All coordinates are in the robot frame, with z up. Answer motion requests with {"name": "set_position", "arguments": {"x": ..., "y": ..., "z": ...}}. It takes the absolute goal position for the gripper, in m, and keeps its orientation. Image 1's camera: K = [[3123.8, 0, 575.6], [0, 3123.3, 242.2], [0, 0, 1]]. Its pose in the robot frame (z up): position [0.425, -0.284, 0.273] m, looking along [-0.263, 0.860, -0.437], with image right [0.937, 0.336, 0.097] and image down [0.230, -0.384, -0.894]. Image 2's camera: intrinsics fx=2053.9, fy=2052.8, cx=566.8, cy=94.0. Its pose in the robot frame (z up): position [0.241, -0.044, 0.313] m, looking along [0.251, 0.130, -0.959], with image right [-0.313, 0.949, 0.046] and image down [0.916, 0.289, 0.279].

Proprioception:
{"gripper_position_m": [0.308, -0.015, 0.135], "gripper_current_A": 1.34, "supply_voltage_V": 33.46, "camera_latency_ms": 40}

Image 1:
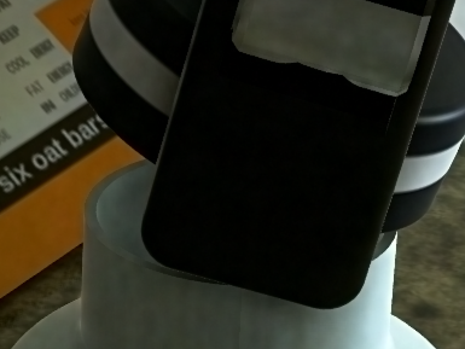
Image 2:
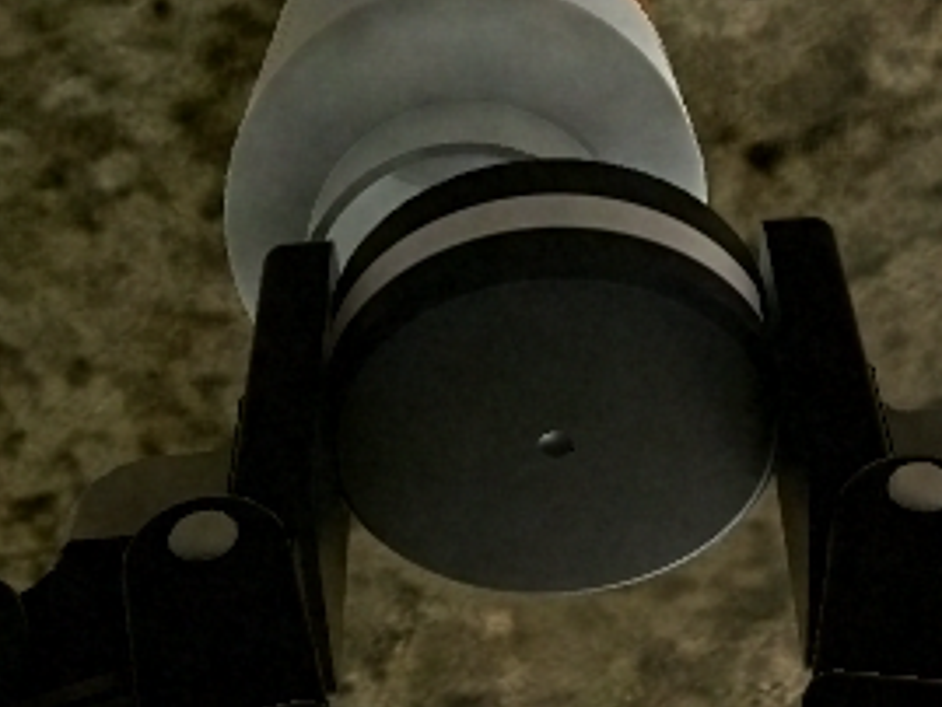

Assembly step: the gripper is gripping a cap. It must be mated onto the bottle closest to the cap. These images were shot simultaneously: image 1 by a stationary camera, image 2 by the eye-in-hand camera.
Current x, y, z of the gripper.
[0.308, -0.015, 0.135]
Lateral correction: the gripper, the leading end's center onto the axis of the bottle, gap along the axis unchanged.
{"name": "set_position", "arguments": {"x": 0.310, "y": -0.022, "z": 0.135}}
